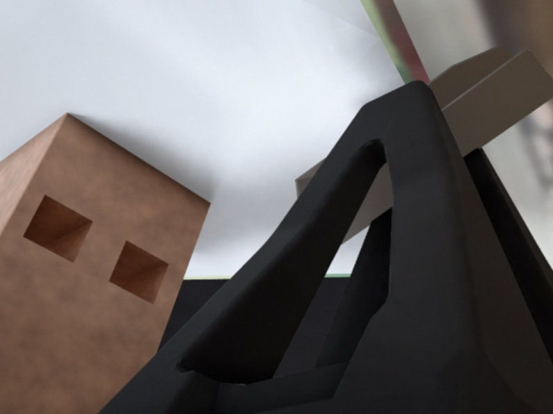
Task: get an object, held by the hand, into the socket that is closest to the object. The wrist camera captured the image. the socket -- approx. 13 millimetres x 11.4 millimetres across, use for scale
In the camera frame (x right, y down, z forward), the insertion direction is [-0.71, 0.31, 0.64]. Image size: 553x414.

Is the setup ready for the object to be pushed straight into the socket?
No. Tilt the object's tail end 14° toward the bottom of the picture and 19° nearer to the camera, pivoting on its leading end. Move the object 1.6 mm toward the top of the picture and 2.8 mm nearer to the camera. Then slide it straight in.
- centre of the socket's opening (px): [139, 272]
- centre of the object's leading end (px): [317, 213]
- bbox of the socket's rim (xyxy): [108, 240, 168, 304]
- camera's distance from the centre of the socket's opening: 19.2 cm
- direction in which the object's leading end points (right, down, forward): [-0.76, 0.56, 0.32]
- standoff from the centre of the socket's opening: 61.7 mm
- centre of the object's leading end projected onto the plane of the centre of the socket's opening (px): [151, 274]
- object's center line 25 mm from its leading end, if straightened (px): [412, 177]
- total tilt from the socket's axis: 23°
